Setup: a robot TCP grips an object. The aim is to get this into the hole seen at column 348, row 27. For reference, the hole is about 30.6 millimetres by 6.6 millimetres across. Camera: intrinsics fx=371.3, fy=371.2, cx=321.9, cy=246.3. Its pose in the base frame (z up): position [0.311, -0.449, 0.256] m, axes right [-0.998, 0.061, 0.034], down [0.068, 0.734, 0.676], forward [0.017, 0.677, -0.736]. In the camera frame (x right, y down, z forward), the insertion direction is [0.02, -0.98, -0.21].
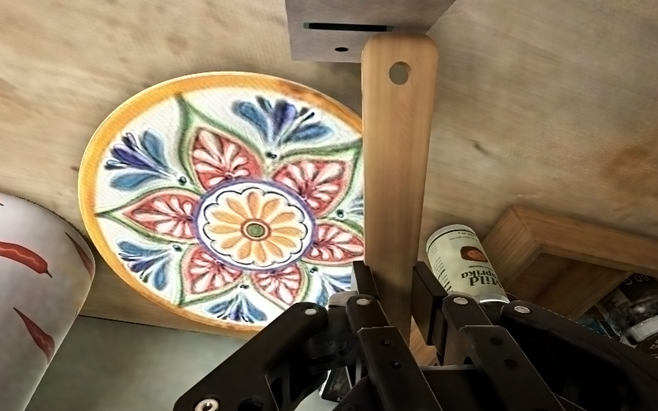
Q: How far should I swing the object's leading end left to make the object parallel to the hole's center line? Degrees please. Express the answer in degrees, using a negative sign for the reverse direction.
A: 0

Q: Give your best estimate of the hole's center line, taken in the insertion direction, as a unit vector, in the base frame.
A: [-0.09, -0.86, -0.51]

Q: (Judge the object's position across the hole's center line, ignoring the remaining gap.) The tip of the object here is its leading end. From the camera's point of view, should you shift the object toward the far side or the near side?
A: The near side

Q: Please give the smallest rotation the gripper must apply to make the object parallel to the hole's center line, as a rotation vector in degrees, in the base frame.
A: [3, 0, 0]

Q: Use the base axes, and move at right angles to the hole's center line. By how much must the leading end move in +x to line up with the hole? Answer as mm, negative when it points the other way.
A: +20

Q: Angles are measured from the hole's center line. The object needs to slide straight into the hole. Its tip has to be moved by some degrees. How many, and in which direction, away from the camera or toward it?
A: 3 degrees, away from the camera.

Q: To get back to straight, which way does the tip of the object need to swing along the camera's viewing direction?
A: Away from the camera

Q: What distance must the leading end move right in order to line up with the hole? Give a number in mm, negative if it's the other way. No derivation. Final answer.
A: -20
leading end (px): (400, 34)
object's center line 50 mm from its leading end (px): (392, 166)
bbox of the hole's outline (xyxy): [308, 23, 388, 31]
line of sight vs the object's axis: 75°
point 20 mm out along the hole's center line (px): (346, 82)
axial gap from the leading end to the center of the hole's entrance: 2 mm
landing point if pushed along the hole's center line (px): (401, 28)
